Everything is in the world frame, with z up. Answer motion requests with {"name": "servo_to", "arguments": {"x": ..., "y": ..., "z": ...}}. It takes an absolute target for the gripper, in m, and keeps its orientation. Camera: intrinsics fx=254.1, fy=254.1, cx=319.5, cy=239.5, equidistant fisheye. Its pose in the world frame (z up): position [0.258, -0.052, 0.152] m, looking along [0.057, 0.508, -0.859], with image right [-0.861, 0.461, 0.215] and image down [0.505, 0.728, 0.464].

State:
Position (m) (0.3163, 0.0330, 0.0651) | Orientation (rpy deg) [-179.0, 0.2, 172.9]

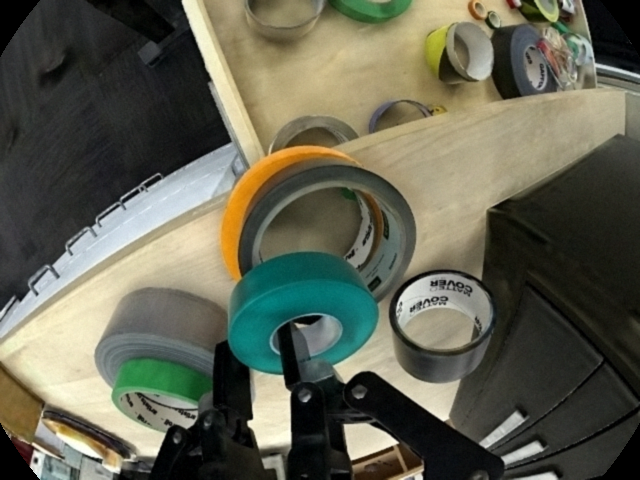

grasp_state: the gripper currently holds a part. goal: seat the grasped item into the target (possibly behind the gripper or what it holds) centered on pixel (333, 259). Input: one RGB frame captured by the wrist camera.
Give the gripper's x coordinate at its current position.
0.3163
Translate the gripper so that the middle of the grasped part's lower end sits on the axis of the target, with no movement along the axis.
{"name": "servo_to", "arguments": {"x": 0.2879, "y": 0.0217, "z": 0.0651}}
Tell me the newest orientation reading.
[-179.0, 0.2, 172.9]
